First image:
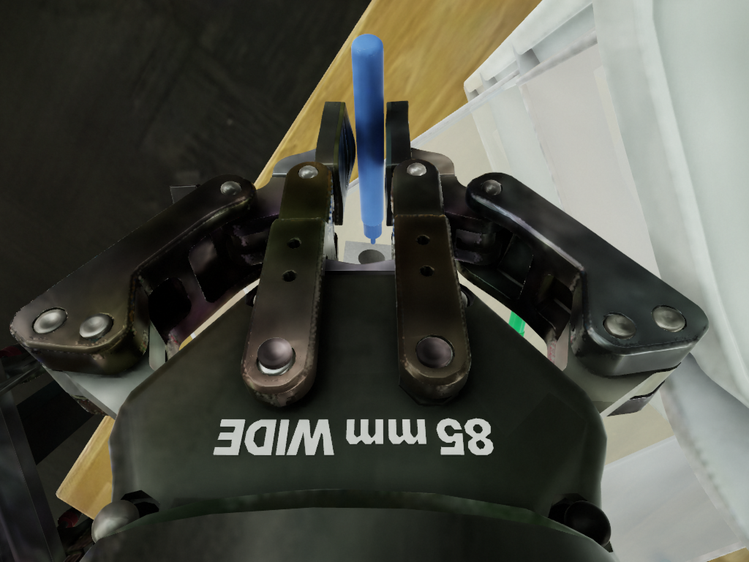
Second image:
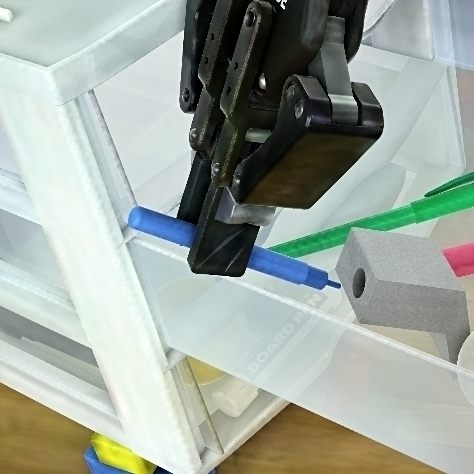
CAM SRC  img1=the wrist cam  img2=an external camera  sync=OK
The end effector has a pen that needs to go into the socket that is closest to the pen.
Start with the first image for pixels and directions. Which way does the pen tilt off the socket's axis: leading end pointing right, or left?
Right
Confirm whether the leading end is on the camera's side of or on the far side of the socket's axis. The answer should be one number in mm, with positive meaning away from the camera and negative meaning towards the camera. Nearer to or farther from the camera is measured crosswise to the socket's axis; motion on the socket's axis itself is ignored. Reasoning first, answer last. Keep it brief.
The first image: leading end at (373, 243), socket at (371, 258)
The second image: leading end at (340, 286), socket at (358, 282)
Let g be the gap along the axis, d the offset away from the first image's camera, and s the offset to the right in the first image
s ≈ -0.3 mm
In the first image it looks 7.1 mm out along the axis: 0.71 g + 0.7 d = 7.1
In the second image it looks 2.5 mm across the axis (down is positive): 0.82 d - 0.58 s = 2.5
Solving: g = 7.2 mm, d = 2.8 mm
Final answer: 2.8
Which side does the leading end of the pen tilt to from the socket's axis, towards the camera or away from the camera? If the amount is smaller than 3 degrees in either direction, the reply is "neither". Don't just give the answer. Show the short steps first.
If it were straight, the pen would be seen about 47° from end-on
It's seen about 33° from end-on
Its back end leans 47 - 33 = 14° towards the camera, so its leading end points away from the camera
Final answer: Away
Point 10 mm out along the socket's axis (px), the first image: (373, 243)
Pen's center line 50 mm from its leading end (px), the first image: (370, 167)
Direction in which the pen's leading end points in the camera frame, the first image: [0.01, 0.47, 0.88]
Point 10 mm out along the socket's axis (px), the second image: (336, 279)
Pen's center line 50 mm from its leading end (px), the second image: (240, 252)
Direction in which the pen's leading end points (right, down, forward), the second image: [0.82, 0.28, 0.51]
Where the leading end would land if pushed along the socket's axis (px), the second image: (356, 288)
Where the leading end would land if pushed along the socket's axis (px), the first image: (371, 254)
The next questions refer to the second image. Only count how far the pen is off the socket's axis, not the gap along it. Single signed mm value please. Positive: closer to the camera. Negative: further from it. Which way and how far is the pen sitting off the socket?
-1.4
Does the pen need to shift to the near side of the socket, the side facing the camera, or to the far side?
near
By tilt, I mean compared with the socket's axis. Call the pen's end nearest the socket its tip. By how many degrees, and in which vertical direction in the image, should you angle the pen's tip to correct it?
9° up
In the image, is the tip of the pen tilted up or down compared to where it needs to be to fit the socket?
down
